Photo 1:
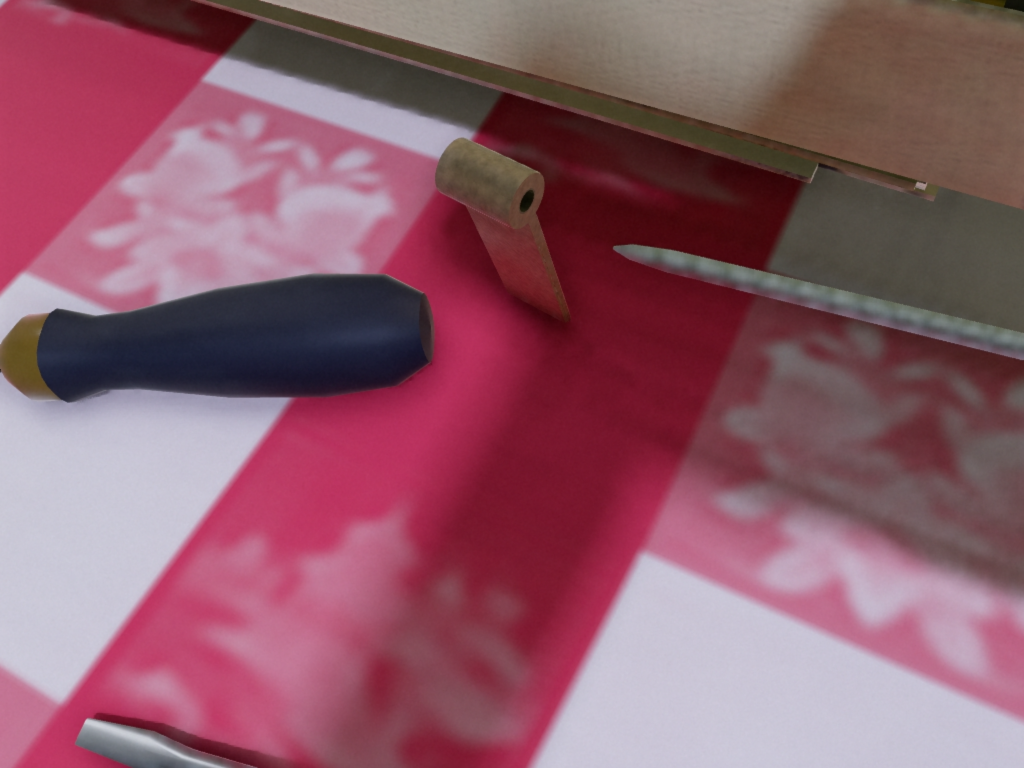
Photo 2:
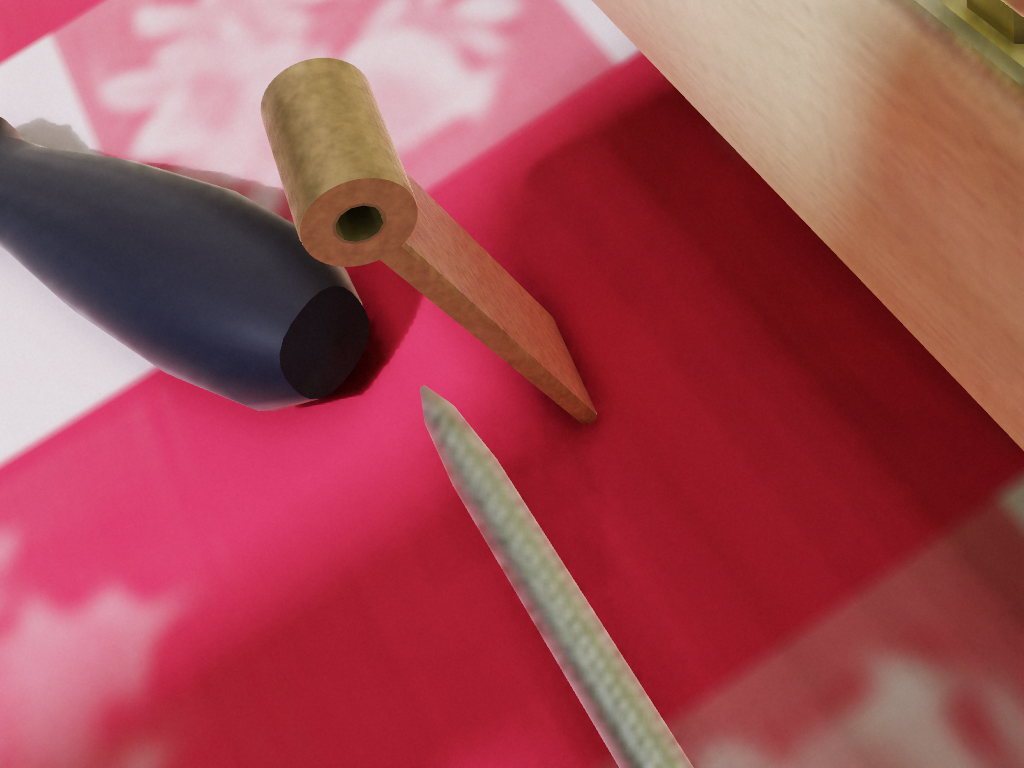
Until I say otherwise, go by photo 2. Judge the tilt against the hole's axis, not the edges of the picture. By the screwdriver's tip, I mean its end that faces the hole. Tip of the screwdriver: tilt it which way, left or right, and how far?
9° to the right

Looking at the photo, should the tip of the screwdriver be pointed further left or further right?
It should be pointed further right.

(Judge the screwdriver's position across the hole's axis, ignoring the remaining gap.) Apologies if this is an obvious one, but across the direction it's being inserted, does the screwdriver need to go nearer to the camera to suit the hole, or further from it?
nearer

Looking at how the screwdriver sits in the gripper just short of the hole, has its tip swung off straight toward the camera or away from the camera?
Its tip has swung 8° away from the camera.

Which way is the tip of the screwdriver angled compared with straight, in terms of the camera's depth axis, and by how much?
Away from the camera, 8°

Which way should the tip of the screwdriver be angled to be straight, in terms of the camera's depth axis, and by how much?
Toward the camera, 8°
